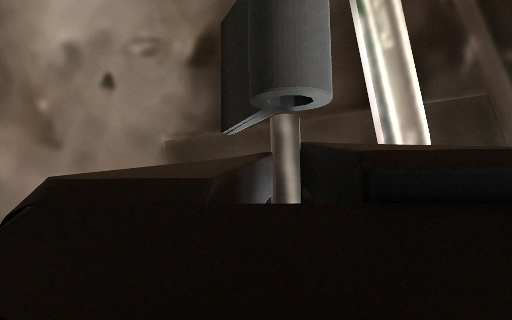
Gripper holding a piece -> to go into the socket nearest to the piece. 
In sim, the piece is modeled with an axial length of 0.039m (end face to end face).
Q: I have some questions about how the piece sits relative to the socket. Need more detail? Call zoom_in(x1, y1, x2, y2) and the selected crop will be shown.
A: zoom_in(170, 60, 360, 250)
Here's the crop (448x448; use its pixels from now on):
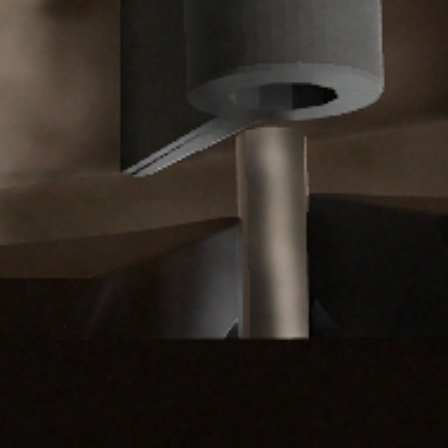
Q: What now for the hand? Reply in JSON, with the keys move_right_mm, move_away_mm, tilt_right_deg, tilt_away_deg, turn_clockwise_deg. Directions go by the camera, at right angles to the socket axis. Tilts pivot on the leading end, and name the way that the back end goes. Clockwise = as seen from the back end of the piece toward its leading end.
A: {"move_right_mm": 1.5, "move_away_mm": -8.6, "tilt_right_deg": -1, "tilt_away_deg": 5, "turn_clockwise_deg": 0}
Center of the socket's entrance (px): (283, 97)
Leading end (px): (270, 137)
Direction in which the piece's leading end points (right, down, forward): [-0.02, -0.98, 0.22]
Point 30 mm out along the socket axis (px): (290, 380)
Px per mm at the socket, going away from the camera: 2.5
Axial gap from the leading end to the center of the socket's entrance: 2.3 mm
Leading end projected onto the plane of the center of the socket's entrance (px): (270, 117)
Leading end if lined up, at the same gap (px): (284, 118)
